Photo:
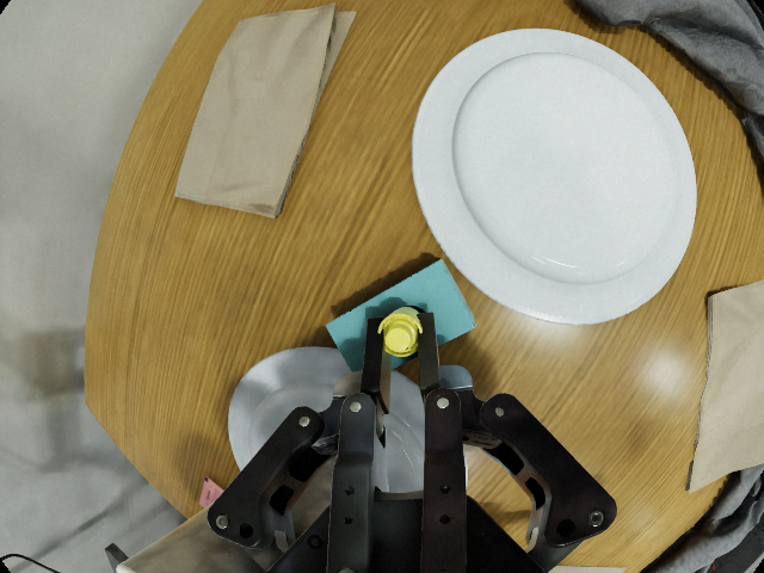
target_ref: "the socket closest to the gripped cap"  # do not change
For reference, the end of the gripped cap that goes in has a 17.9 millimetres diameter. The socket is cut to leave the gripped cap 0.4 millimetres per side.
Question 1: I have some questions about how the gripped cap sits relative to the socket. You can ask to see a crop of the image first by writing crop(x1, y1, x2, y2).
crop(340, 250, 460, 370)
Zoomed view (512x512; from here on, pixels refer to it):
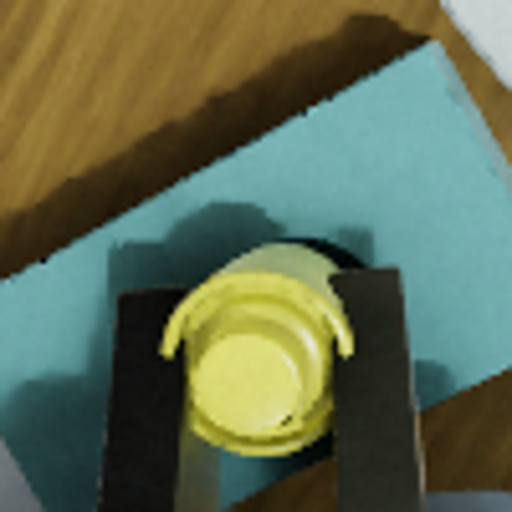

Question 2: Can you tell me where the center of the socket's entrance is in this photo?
(303, 320)

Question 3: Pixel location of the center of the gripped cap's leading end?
(284, 311)

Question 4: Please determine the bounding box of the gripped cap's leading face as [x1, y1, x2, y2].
[214, 242, 355, 378]

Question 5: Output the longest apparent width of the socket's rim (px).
169 px

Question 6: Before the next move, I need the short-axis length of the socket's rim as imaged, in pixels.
162 px

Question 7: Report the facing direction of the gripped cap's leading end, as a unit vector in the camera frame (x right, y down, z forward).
[0.20, -0.14, 0.97]

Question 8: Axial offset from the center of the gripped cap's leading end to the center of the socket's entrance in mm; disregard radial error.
Unclear when looking along the axis: roughly 0 to 17 mm. A look from the side would help.

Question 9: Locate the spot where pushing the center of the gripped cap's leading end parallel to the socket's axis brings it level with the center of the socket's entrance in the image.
(288, 306)

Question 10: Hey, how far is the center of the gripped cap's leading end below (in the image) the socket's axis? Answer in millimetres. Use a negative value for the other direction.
-1.5

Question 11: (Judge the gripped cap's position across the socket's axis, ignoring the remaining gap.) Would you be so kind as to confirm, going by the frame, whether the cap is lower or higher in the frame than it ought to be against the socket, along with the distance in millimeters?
Higher, 1.5 mm

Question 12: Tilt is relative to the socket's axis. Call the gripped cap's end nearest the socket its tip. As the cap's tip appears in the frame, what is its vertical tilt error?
Tip tilted up

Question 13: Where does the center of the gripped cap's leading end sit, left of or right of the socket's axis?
Left
